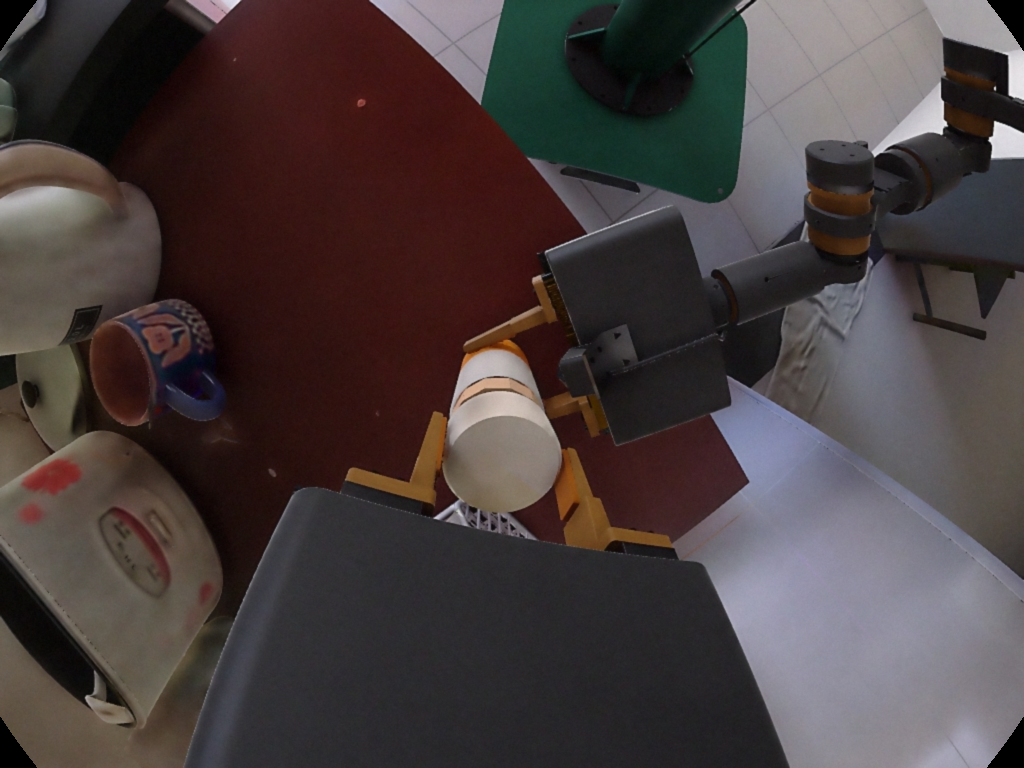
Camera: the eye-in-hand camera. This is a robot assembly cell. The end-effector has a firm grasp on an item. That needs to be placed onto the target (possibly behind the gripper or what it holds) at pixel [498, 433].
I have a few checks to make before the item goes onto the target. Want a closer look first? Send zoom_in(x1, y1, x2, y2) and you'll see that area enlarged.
zoom_in(410, 330, 600, 520)
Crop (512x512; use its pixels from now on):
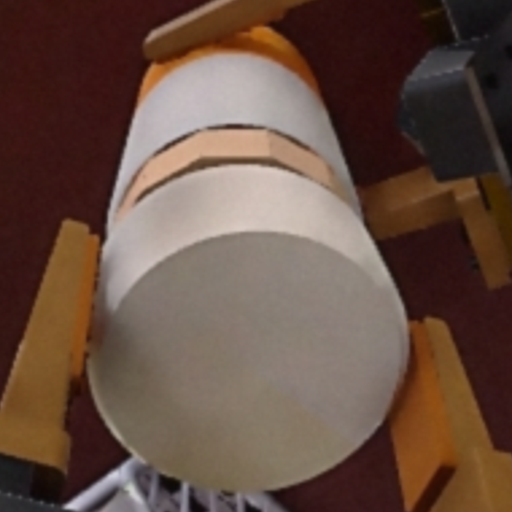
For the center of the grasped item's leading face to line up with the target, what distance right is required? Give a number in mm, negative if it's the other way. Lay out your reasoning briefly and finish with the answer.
Leading end at (238, 303), target at (237, 278)
Gap along the axis ≈ 11.0 mm
Pushed straight on, it lands at (237, 277)
Its miss has a component of 0.2 px left
Scale that way ≈ 5.47 px/mm
Offset = 0.2 / 5.47 = 0.0 mm
Final answer: 0.0
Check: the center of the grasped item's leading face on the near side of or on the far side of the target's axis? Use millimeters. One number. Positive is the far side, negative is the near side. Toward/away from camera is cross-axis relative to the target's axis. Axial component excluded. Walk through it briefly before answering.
Leading end at (238, 303), target at (237, 278)
Gap along the axis ≈ 11.0 mm
Pushed straight on, it lands at (237, 277)
Its miss has a component of 0.0 px to the near side
Scale that way ≈ 5.01 px/mm
Offset = 0.0 / 5.01 = 0.0 mm
Final answer: 0.0
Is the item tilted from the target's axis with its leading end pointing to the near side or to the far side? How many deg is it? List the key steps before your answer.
Leading end at (238, 303)
20 mm back along its center line: (249, 360)
If it were straight, that would be at (240, 356)
The difference has a component of 4.7 px to the far side
At about 5.59 px/mm, that's 4.7 / 5.59 = 0.8 mm
Its tail end leans asin(0.8 / 20) = 2° that way, so its leading end points to the near side
Final answer: Near side, 2°
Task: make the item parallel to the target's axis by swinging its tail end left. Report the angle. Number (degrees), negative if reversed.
4
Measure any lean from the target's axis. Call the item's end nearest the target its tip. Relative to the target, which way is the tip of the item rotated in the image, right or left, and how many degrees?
Left, 4 degrees
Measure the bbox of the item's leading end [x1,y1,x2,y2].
[90, 164, 383, 426]
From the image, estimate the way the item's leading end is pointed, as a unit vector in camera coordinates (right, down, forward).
[-0.12, -0.33, 0.94]
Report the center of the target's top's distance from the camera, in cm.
20.8 cm
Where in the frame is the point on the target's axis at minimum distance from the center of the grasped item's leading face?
(238, 303)
